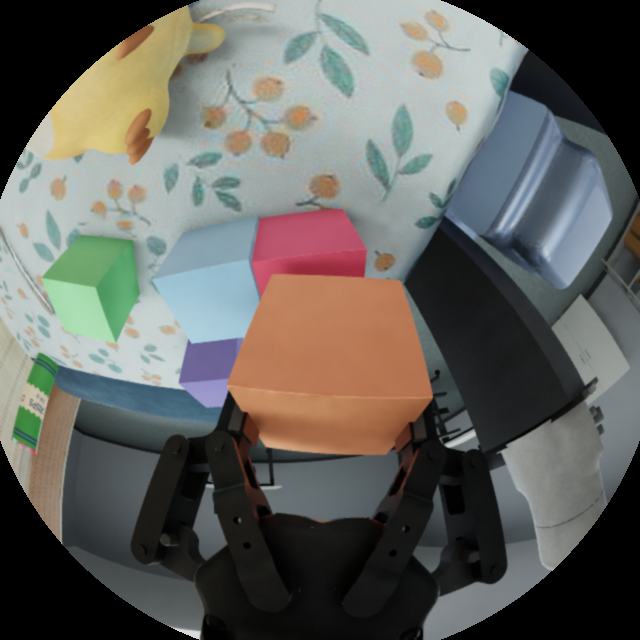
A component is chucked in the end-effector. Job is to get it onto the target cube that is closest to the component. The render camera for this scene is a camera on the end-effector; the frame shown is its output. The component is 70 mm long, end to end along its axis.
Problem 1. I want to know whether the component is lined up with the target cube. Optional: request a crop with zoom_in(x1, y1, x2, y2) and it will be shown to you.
zoom_in(180, 190, 450, 460)
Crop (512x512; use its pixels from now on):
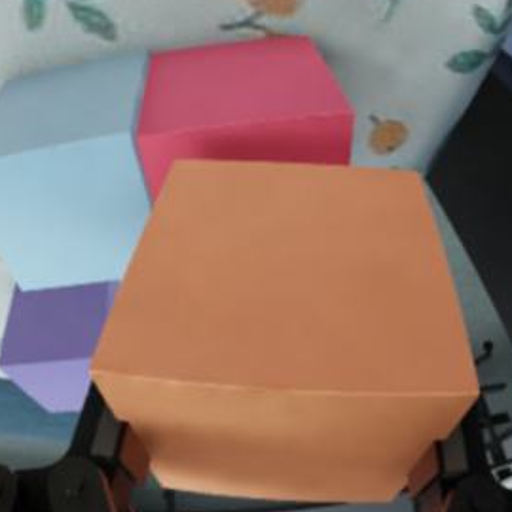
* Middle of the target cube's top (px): [253, 205]
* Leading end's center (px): [292, 253]
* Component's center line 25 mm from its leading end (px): [288, 313]
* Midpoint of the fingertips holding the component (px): [285, 354]
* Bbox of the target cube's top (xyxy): [133, 111, 356, 278]
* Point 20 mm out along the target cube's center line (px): [260, 245]
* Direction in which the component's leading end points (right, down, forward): [0.08, -0.68, 0.73]
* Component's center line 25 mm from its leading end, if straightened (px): [306, 317]
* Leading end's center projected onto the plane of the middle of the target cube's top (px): [280, 203]
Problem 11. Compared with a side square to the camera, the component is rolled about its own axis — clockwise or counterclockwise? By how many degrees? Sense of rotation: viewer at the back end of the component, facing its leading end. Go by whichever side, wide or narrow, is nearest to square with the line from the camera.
0 deg
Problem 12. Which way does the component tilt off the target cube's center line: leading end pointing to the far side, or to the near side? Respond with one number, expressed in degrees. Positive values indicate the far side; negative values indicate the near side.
7
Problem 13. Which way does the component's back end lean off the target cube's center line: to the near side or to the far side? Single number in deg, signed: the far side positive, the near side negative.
-7
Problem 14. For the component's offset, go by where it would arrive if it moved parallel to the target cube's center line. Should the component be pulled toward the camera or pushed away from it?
pulled
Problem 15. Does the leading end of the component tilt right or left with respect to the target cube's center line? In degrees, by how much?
12 deg right
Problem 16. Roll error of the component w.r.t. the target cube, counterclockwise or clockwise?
Clockwise
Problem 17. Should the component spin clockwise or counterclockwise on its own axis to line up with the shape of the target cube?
Counterclockwise
